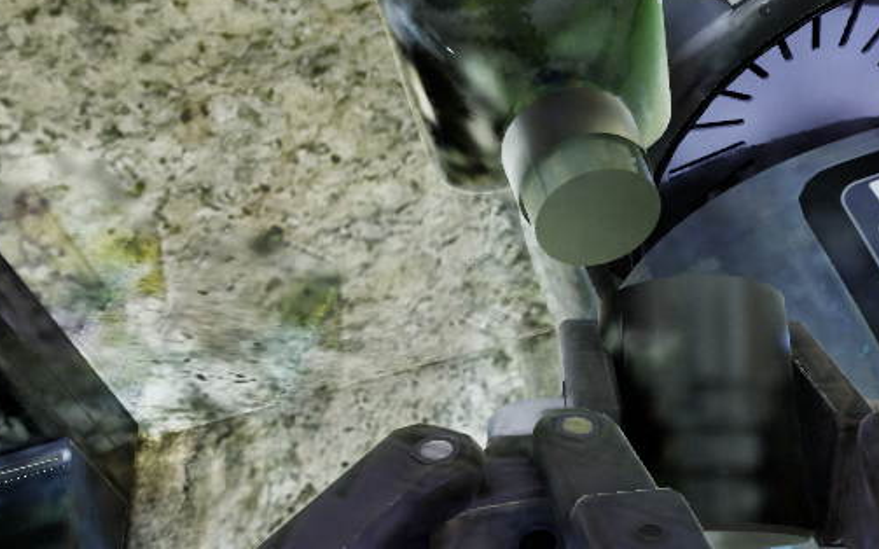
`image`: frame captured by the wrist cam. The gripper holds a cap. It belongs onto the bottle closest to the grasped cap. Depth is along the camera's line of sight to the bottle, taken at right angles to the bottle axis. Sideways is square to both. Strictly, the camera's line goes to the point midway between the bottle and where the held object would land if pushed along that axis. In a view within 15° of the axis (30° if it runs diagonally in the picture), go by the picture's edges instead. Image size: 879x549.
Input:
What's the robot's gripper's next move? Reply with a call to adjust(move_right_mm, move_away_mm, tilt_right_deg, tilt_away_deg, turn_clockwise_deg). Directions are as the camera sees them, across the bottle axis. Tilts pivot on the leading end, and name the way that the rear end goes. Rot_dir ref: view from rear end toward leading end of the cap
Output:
adjust(-9.2, 12.4, 18, -19, 0)

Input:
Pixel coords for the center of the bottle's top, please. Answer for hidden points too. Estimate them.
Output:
(598, 219)

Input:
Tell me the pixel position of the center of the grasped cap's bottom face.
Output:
(688, 306)

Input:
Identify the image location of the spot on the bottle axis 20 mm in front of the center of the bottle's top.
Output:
(624, 286)

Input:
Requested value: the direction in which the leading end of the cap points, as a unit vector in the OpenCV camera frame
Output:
[0.02, -0.90, 0.43]

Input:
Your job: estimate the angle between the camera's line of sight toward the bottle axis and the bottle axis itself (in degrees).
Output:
45.1 degrees

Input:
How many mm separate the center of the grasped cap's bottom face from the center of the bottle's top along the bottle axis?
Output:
40 mm

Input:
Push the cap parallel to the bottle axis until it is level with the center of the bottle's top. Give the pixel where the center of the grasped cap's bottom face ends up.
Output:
(622, 162)
